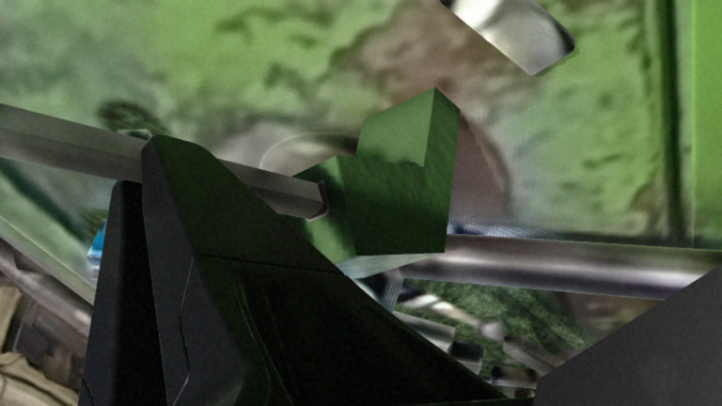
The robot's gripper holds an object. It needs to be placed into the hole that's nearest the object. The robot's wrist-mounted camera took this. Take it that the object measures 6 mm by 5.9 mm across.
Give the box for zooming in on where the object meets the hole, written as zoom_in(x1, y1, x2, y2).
zoom_in(230, 140, 360, 270)
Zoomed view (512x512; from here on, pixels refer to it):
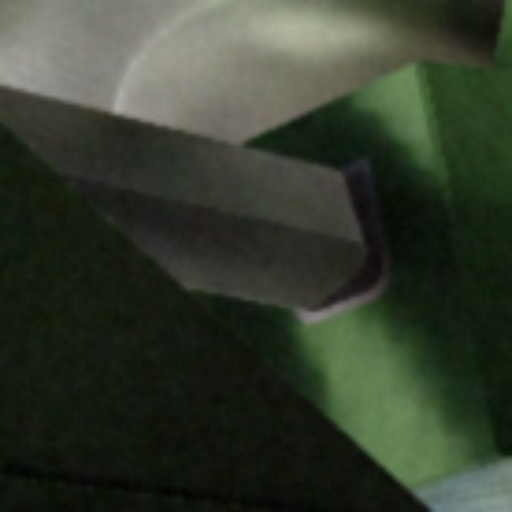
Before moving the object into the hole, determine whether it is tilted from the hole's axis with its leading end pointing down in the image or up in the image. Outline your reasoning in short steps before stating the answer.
Leading end at [330, 247]
10 mm back along its center line: [190, 215]
If it were straight, that would be at [198, 240]
The difference has a component of 24.5 px up in the image
At about 19.3 px/mm, that's 24.5 / 19.3 = 1.3 mm
Its rear end leans asin(1.3 / 10) = 7° that way, so its leading end points down in the image
=> down
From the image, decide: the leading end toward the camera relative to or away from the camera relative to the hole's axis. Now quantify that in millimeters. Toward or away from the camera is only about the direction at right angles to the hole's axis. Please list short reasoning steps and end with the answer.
Leading end at [330, 247], hole at [331, 244]
Gap along the axis ≈ 1.9 mm
Pushed straight in, it lands at [354, 248]
Its miss has a component of 23.4 px toward the camera
Scale that way ≈ 13.27 px/mm
Offset = 23.4 / 13.27 = 1.8 mm
=> toward, 1.8 mm
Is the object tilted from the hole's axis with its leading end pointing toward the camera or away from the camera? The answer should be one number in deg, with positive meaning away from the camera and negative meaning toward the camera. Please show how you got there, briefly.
If it were straight, the object would be seen about 43° from end-on
It's seen about 48° from end-on
Its rear end leans 48 - 43 = 5° away from the camera, so its leading end points toward the camera
=> -5
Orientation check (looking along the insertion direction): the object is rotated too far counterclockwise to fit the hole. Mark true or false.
True
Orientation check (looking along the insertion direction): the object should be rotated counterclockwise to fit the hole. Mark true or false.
False
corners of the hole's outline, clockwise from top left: [277, 205], [362, 168], [386, 283], [300, 318]
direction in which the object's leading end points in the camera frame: [0.68, 0.16, 0.71]
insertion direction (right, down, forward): [0.63, 0.03, 0.77]
